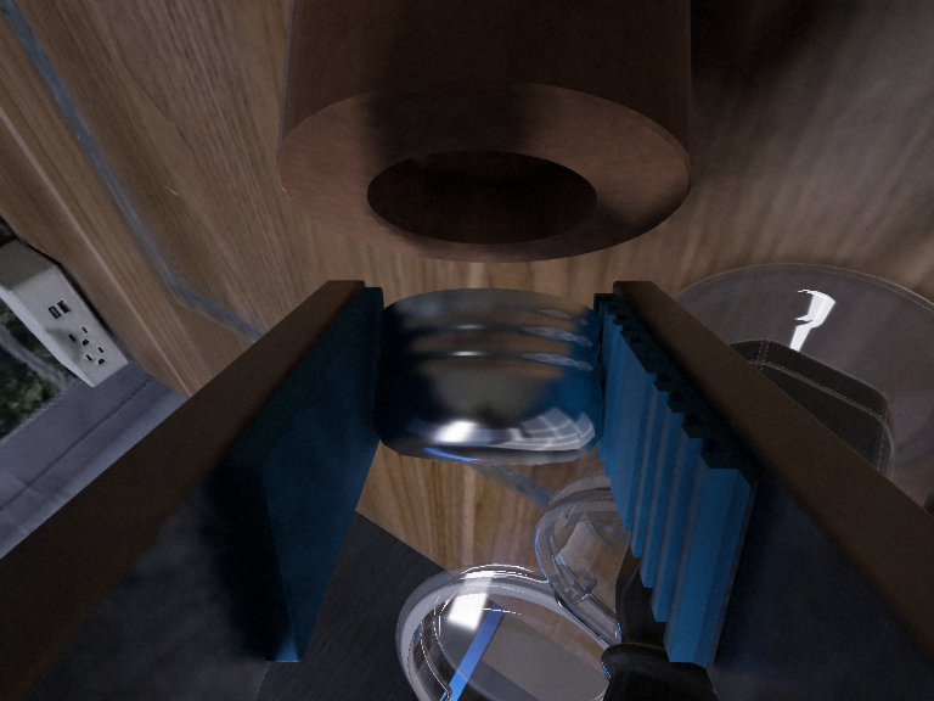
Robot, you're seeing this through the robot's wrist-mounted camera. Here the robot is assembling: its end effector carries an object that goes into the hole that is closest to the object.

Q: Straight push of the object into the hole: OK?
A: No. Swing the object's tail end 6 degrees away from the viewer, pivoting on its leading end. Move the object 2 mm to the left and 2 mm toward the viewer. Then push it straight in.
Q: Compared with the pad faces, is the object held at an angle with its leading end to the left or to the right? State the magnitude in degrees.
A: 1 degree right
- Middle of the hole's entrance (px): [481, 207]
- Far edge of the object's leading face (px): [487, 350]
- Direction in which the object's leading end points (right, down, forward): [0.04, -0.97, 0.23]
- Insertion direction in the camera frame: [0.04, -0.99, 0.12]
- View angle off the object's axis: 74 degrees
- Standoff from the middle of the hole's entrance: 18 mm
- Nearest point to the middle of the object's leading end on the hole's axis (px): [477, 323]
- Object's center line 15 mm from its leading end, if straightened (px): [486, 423]
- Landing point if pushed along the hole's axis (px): [493, 212]
